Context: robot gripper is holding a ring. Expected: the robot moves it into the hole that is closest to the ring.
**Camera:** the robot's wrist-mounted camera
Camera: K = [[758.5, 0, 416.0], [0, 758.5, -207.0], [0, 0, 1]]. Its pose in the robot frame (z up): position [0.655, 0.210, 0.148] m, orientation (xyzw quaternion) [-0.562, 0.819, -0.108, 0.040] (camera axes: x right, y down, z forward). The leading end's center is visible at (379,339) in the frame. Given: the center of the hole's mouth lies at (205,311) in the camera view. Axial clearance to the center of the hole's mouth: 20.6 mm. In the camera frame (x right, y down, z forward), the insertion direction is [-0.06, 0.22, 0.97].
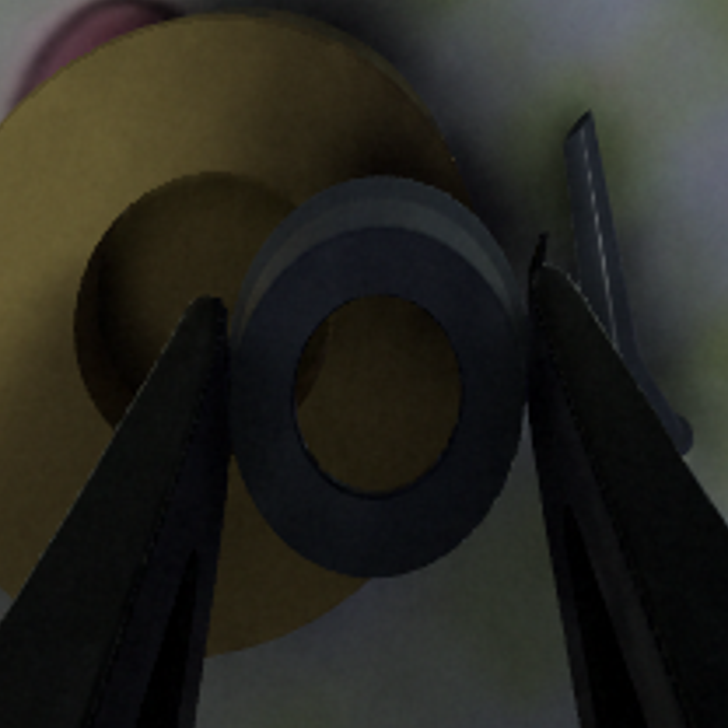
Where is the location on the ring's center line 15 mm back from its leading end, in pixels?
(378,391)

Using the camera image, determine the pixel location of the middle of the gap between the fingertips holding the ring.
(380,317)

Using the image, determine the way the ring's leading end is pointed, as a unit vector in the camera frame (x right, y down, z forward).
[-0.04, 0.32, 0.95]

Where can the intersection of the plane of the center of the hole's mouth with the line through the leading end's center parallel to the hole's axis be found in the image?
(378,273)

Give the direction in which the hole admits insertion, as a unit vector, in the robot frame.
[0.00, 0.00, -1.00]

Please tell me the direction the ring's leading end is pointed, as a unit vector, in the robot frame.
[-0.10, 0.02, -0.99]

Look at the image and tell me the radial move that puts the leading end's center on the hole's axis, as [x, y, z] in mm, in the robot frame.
[5.0, 24.9, 0.0]

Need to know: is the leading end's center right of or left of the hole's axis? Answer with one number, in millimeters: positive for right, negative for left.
23.3

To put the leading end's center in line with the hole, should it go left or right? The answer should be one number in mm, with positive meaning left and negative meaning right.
23.3

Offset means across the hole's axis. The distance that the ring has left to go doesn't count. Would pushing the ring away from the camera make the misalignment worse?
No

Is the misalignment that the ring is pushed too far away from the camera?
No

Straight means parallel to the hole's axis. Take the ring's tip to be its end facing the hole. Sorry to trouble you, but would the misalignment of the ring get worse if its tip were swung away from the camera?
Yes

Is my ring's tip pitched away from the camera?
Yes.

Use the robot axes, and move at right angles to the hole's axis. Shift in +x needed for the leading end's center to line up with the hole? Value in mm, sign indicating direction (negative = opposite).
5.0

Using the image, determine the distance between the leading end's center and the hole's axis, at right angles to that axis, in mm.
25.4 mm
